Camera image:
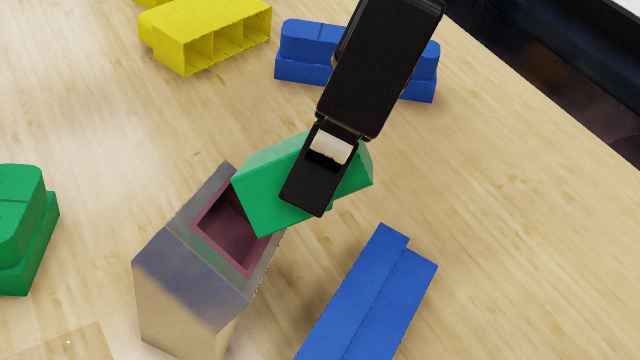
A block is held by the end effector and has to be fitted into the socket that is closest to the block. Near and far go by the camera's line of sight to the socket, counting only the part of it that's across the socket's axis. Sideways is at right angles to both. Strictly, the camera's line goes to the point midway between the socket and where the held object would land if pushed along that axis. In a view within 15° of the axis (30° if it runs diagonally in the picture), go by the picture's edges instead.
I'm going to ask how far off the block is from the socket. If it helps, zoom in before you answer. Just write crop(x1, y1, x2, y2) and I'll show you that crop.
crop(120, 0, 410, 290)
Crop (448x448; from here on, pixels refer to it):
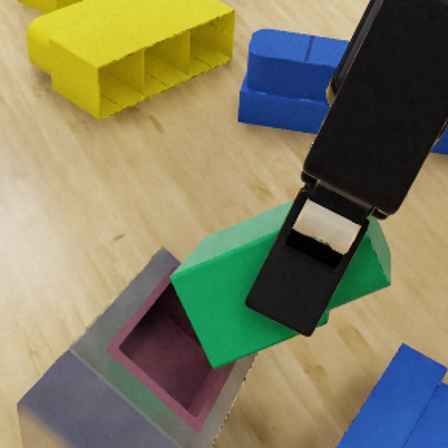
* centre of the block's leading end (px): (208, 298)
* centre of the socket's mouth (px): (185, 341)
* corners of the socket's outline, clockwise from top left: (175, 275), (241, 336), (196, 418), (117, 348)
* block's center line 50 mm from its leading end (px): (349, 239)
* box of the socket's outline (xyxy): [117, 275, 241, 418]
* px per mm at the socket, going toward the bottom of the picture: 3.0
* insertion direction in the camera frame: [-0.67, 0.65, 0.35]
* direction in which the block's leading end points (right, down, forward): [-0.91, 0.38, 0.16]
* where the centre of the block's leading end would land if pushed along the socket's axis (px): (177, 329)
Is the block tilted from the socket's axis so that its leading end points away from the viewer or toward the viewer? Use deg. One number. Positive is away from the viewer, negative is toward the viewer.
-10
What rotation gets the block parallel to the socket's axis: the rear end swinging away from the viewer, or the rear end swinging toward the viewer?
toward
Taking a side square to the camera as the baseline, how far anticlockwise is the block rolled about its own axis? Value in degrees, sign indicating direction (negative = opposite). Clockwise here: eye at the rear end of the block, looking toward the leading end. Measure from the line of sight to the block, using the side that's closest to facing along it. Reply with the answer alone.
9
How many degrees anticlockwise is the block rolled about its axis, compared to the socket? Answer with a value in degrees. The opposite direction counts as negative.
-3
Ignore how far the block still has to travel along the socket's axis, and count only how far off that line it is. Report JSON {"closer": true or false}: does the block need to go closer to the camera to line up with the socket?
{"closer": true}
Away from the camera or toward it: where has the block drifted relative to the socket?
Away from it
